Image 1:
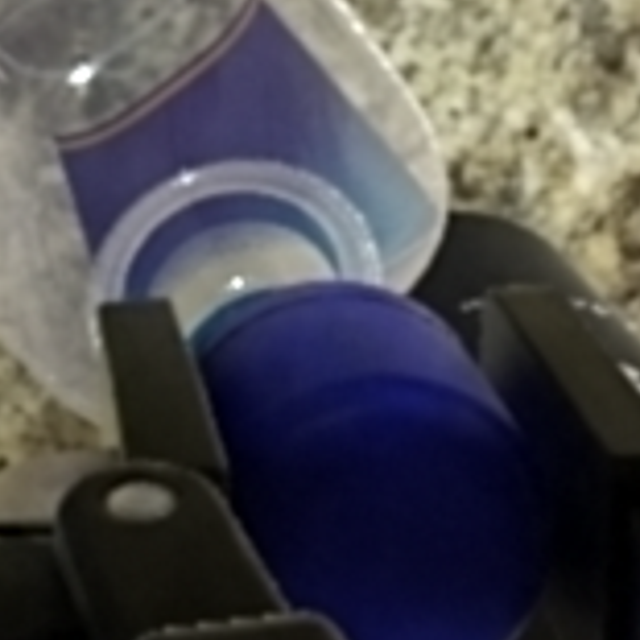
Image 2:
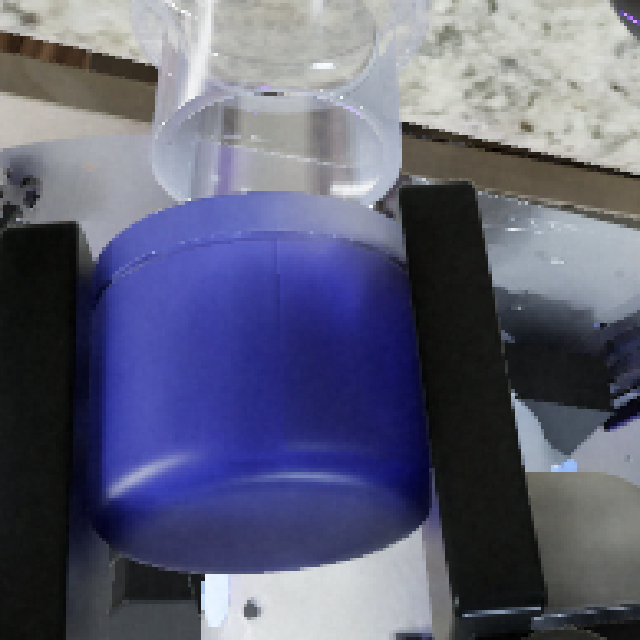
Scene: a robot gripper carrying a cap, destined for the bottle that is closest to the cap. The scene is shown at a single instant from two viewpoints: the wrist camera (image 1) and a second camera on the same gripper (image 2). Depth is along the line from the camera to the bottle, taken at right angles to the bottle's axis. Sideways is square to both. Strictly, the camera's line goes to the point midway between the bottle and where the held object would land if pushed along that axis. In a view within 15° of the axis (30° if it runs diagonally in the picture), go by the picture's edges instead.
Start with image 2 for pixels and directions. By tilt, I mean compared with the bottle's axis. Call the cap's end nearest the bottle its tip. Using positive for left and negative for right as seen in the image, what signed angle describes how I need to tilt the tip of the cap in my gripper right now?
-4°

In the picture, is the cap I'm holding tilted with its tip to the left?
Yes

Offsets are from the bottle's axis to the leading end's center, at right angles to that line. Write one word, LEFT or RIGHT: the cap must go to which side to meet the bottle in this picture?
RIGHT

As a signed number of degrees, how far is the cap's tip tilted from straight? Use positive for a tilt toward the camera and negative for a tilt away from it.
+5°

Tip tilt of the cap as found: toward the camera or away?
As found, the tip is tilted 5° toward the camera.

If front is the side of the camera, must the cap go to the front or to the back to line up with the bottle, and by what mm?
To the front, 1.4 mm.

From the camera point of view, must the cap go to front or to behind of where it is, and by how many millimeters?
To front, 1.4 mm

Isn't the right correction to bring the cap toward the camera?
Yes
